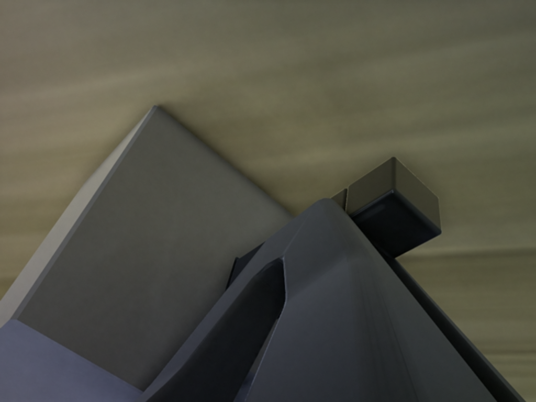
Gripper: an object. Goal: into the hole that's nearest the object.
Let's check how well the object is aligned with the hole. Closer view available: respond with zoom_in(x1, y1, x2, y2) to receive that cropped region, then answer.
zoom_in(120, 112, 410, 402)
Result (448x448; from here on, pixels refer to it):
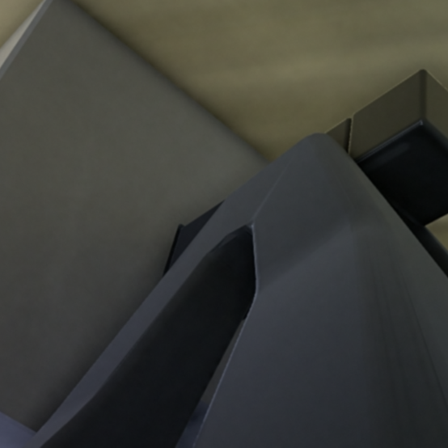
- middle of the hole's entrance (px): [206, 275]
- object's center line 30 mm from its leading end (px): [392, 166]
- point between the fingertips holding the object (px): [323, 210]
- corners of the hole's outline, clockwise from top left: [179, 222], [248, 272], [235, 331], [161, 279]
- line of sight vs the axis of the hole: 47°
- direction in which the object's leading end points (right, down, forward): [-0.65, 0.48, 0.59]
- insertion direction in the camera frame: [-0.65, 0.48, 0.59]
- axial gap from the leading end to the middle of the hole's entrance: 2.3 mm
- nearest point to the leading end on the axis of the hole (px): [218, 269]
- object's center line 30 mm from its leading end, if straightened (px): [392, 167]
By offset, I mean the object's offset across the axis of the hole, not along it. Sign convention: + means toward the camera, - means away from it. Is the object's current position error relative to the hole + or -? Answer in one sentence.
The error is +.
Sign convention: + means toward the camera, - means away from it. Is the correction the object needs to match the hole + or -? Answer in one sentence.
The correction is -.
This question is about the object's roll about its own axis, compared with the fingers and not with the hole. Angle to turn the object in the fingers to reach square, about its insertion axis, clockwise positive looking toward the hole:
+5°
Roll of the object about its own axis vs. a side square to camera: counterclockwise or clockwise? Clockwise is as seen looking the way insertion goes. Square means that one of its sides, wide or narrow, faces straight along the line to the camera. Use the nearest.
counterclockwise
